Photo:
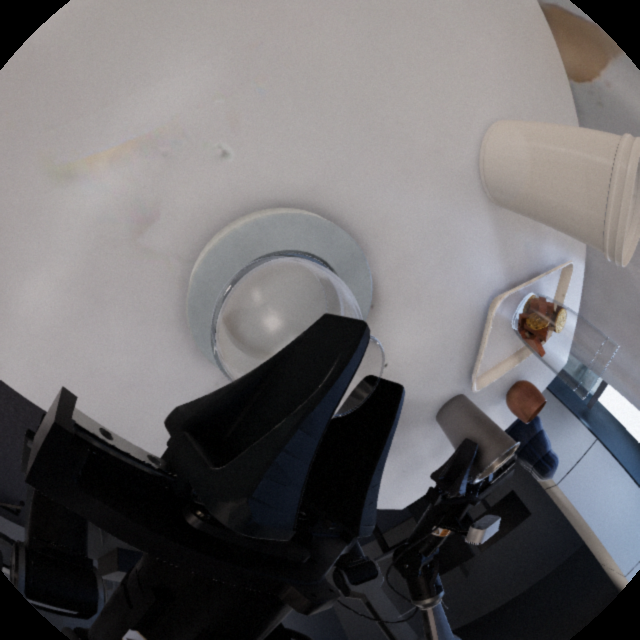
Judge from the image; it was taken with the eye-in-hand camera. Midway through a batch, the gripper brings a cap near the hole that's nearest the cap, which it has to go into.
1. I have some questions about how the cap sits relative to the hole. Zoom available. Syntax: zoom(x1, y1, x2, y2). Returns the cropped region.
zoom(130, 140, 410, 420)
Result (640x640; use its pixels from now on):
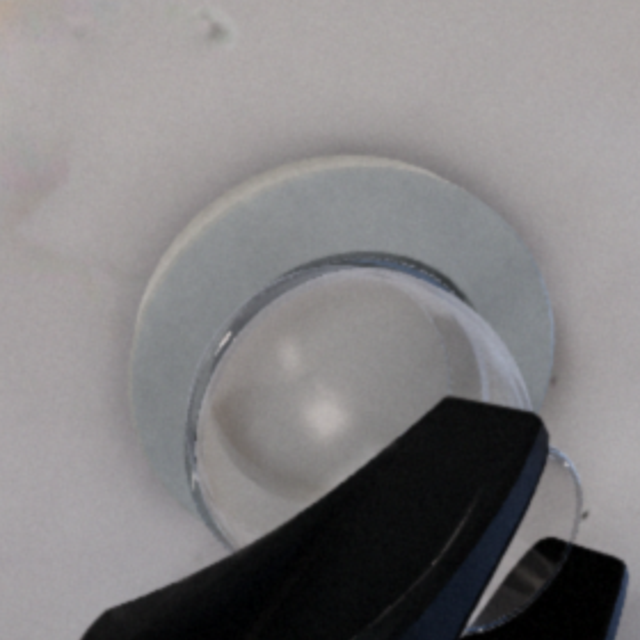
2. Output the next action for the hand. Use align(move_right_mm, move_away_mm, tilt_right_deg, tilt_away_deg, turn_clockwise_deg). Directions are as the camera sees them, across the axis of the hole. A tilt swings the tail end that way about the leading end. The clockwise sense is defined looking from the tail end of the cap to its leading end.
align(9.0, 5.2, -16, 5, 0)
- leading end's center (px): (329, 412)
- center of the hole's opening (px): (355, 392)
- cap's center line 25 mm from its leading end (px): (373, 446)
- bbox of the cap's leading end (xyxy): [185, 265, 450, 543]
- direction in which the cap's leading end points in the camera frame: [-0.55, -0.32, 0.77]
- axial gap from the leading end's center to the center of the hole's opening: 13 mm
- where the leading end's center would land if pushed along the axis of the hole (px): (321, 390)
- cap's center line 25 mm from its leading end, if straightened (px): (350, 466)
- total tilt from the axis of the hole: 16.9°
